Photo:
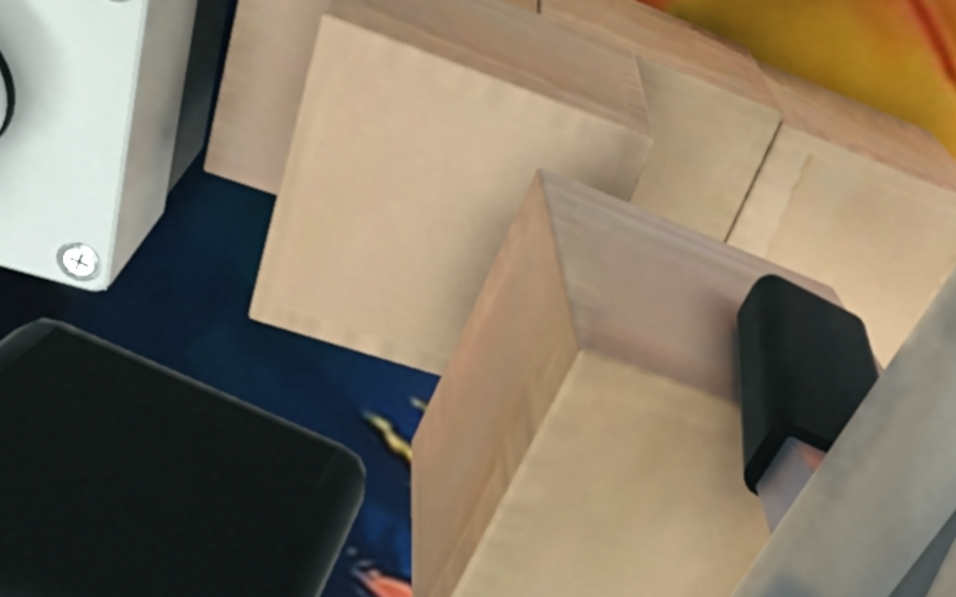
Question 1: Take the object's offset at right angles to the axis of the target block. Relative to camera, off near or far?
Far

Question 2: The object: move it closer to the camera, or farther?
Closer

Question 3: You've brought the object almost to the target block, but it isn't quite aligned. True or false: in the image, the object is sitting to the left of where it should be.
True

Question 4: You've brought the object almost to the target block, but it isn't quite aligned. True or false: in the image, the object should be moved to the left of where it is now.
False

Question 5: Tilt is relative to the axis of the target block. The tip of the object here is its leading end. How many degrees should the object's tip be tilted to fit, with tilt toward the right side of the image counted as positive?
5°

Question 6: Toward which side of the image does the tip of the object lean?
Left

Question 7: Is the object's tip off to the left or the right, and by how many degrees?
The left, 5°

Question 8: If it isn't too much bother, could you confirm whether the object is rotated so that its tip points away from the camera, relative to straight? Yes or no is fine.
No

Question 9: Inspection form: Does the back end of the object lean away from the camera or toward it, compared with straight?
The back end leans 3° away from the camera.

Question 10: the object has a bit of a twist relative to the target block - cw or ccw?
cw
